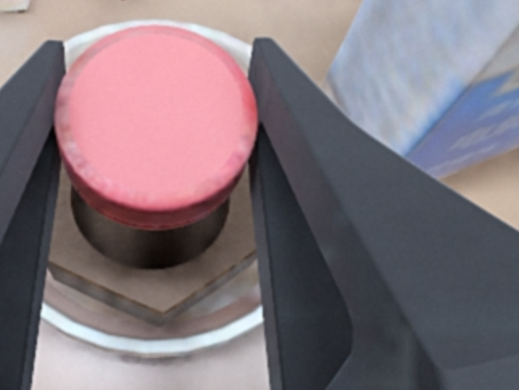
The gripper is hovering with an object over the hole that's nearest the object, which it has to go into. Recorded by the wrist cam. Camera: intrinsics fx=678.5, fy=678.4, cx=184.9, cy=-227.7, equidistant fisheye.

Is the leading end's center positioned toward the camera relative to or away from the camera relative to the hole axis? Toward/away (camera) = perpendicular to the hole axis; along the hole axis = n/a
Toward
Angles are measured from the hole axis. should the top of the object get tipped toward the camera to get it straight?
no
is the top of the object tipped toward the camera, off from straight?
yes
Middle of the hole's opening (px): x=150, y=196
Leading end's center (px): x=154, y=142
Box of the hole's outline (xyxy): [70, 126, 229, 269]
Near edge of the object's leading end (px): x=148, y=230
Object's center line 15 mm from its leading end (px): x=156, y=116
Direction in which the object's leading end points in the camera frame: [-0.06, 0.73, 0.68]
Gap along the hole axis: 38.0 mm
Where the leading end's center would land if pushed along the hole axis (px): x=149, y=202
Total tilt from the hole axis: 6°
